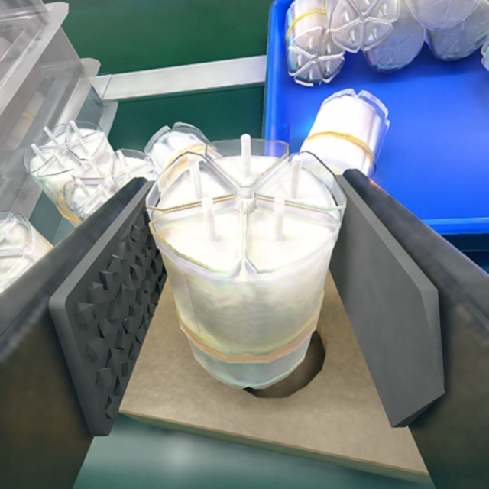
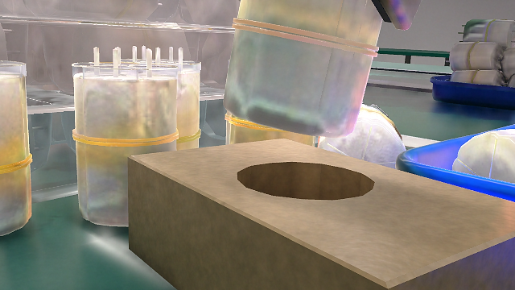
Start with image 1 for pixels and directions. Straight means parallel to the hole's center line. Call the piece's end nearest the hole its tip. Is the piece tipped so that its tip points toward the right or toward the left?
Its tip points toward the left.
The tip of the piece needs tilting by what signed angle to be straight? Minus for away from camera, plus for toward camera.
-4°
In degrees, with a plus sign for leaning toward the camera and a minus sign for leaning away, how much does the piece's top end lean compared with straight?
-4°
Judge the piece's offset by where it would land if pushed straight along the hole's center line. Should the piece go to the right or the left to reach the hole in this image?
The right
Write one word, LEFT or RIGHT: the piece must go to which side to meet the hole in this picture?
RIGHT
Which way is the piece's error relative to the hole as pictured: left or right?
Left
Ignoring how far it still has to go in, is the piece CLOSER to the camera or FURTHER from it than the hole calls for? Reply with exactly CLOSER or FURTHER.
CLOSER
